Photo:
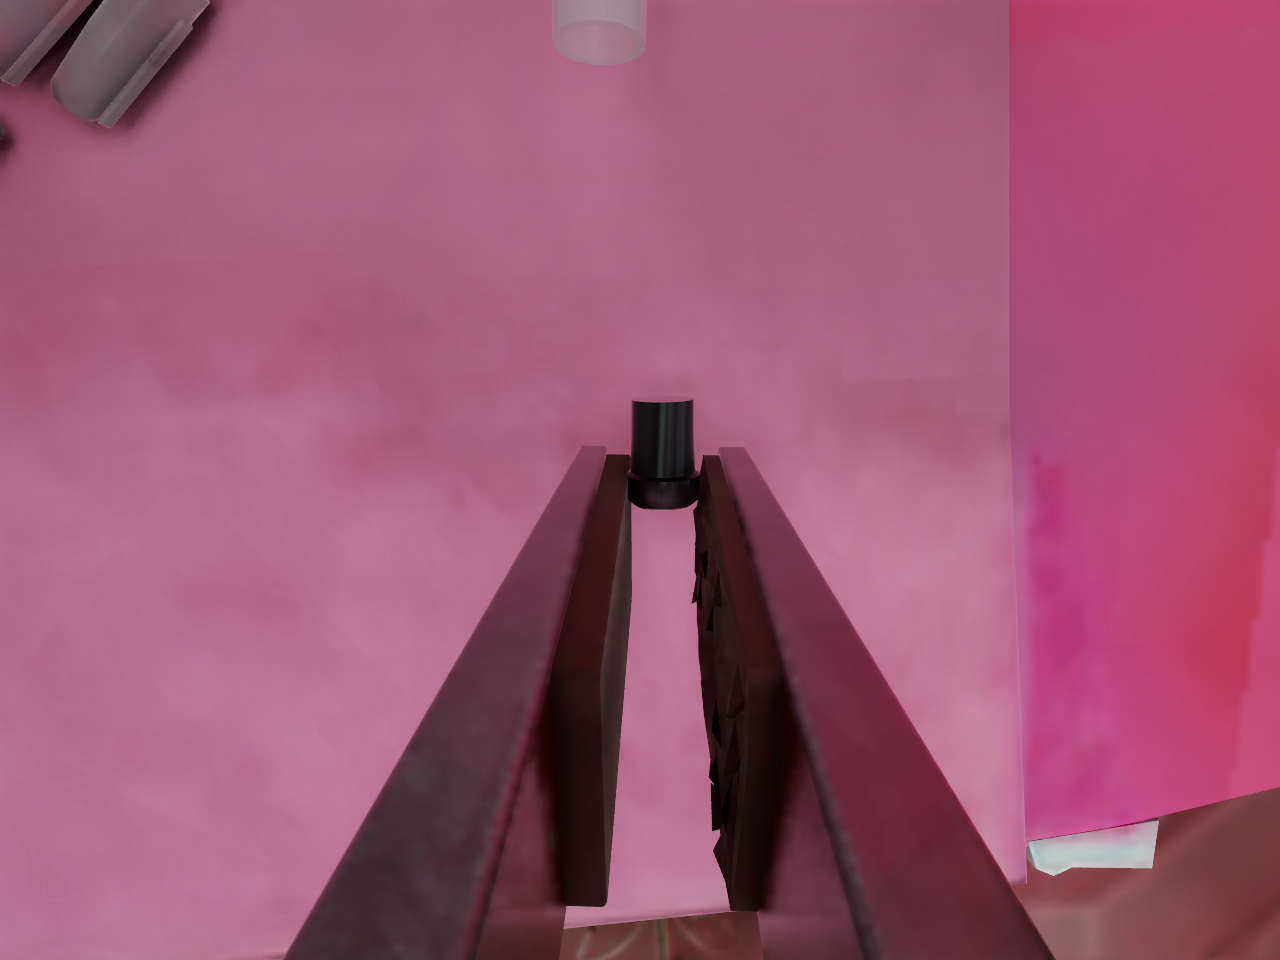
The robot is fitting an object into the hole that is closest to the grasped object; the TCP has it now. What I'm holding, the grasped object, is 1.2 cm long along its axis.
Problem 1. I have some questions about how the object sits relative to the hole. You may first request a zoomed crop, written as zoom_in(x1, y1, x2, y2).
zoom_in(220, 0, 920, 700)
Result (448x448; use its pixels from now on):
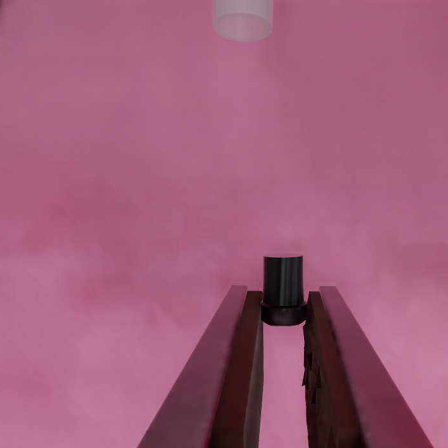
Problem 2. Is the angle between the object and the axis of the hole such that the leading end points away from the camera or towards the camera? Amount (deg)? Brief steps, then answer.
If it were straight, the object would be seen about 95° from end-on
It's seen about 96° from end-on
Its tail end leans 96 - 95 = 1° away from the camera, so its leading end points towards the camera
Answer: 1 degree towards
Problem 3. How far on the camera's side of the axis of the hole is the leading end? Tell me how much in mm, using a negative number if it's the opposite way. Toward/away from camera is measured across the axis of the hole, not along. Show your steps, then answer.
Leading end at (283, 255), hole at (242, 28)
Gap along the axis ≈ 35.8 mm
Pushed straight in, it lands at (289, 21)
Its miss has a component of 8.2 px towards the camera
Scale that way ≈ 3.13 px/mm
Offset = 8.2 / 3.13 = 2.6 mm
Answer: +2.6
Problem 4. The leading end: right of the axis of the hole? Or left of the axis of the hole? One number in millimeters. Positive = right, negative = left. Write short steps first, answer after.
Leading end at (283, 255), hole at (242, 28)
Gap along the axis ≈ 35.8 mm
Pushed straight in, it lands at (289, 21)
Its miss has a component of 46.6 px right
Scale that way ≈ 6.38 px/mm
Offset = 46.6 / 6.38 = 7.3 mm
Answer: +7.3
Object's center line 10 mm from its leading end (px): (283, 310)
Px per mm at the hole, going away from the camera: 3.0
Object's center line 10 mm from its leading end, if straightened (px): (281, 311)
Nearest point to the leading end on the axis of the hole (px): (241, 253)
